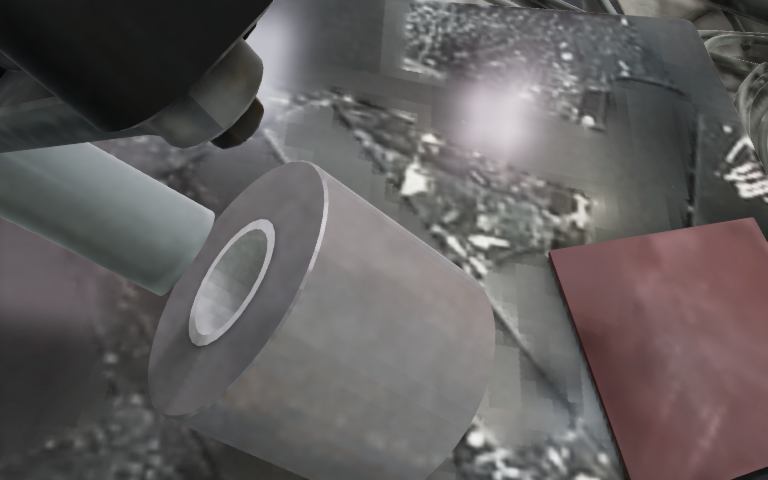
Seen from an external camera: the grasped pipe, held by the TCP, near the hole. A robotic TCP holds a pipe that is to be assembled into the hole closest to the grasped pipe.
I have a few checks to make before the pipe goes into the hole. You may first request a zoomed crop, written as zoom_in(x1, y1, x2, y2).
zoom_in(0, 90, 340, 430)
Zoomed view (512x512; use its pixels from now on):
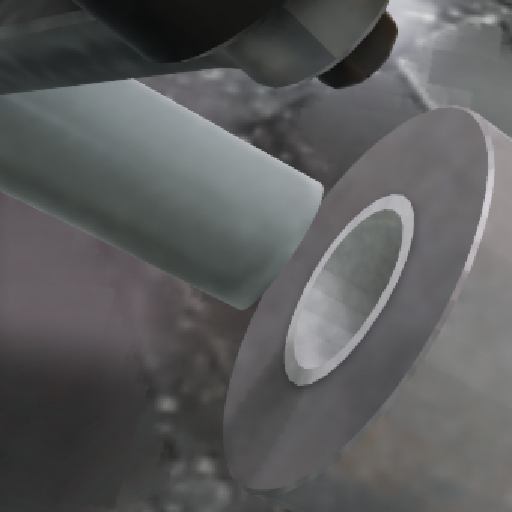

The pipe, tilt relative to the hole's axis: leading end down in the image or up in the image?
Up

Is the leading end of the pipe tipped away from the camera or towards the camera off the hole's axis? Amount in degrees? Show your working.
Leading end at (284, 248)
30 mm back along its center line: (87, 146)
If it were straight, that would be at (93, 139)
The difference has a component of 2.5 px away from the camera
At about 1.2 px/mm, that's 2.5 / 1.2 = 2.1 mm
Its rear end leans asin(2.1 / 30) = 4° that way, so its leading end points towards the camera
=> 4° towards

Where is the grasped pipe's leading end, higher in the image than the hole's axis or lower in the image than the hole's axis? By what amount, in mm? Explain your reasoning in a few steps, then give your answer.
Leading end at (284, 248), hole at (347, 287)
Gap along the axis ≈ 11.7 mm
Pushed straight in, it lands at (350, 285)
Its miss has a component of 3.1 px up in the image
Scale that way ≈ 6.68 px/mm
Offset = 3.1 / 6.68 = 0.5 mm
=> 0.5 mm higher
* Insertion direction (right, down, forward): [0.71, 0.49, 0.51]
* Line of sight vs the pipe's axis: 75°
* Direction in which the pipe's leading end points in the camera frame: [0.76, 0.46, 0.45]
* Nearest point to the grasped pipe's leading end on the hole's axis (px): (281, 249)
